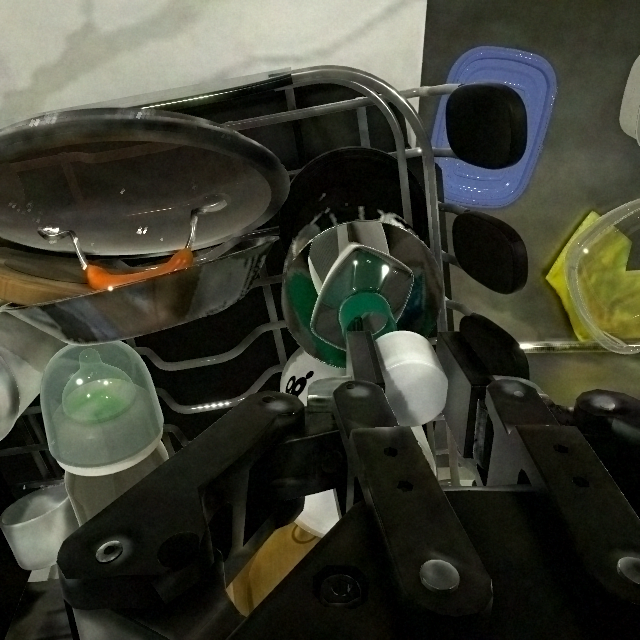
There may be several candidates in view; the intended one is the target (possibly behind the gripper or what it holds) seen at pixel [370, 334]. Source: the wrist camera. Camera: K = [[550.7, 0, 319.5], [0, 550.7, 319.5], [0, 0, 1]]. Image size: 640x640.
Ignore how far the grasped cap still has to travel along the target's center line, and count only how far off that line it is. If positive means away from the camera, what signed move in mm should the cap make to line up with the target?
+4.0 mm

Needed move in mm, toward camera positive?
-4.0 mm

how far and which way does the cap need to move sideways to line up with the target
6.3 mm left

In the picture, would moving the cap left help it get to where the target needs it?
Yes
